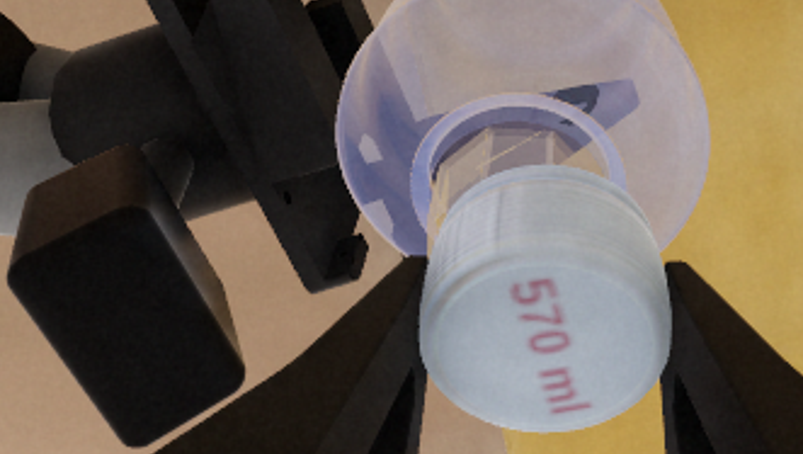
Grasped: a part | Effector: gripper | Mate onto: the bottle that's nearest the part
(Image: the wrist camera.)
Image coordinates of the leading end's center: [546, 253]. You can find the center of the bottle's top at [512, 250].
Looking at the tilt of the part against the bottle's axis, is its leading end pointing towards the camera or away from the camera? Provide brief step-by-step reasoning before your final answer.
If it were straight, the part would be seen about 36° from end-on
It's seen about 40° from end-on
Its rear end leans 40 - 36 = 4° away from the camera, so its leading end points towards the camera
Final answer: towards

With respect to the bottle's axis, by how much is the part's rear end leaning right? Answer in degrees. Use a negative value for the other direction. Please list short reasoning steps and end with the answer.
Leading end at [546, 253]
10 mm back along its center line: [545, 302]
If it were straight, that would be at [545, 298]
The difference has a component of 0.5 px right
At about 7.37 px/mm, that's 0.5 / 7.37 = 0.1 mm
Its rear end leans asin(0.1 / 10) = 1° that way, so its leading end points left
Final answer: +1

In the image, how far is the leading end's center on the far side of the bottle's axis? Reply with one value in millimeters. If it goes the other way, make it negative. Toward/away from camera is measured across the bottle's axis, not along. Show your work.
Leading end at [546, 253], bottle at [512, 250]
Gap along the axis ≈ 3.7 mm
Pushed straight on, it lands at [546, 238]
Its miss has a component of 12.7 px towards the camera
Scale that way ≈ 5.53 px/mm
Offset = 12.7 / 5.53 = 2.3 mm
Final answer: -2.3

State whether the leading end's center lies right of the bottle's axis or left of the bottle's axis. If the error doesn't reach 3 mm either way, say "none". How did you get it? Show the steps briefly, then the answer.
Leading end at [546, 253], bottle at [512, 250]
Gap along the axis ≈ 3.7 mm
Pushed straight on, it lands at [546, 238]
Its miss has a component of 32.9 px right
Scale that way ≈ 6.61 px/mm
Offset = 32.9 / 6.61 = 5.0 mm
Final answer: right

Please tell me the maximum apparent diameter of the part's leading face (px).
218 px

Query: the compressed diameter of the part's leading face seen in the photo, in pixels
172 px
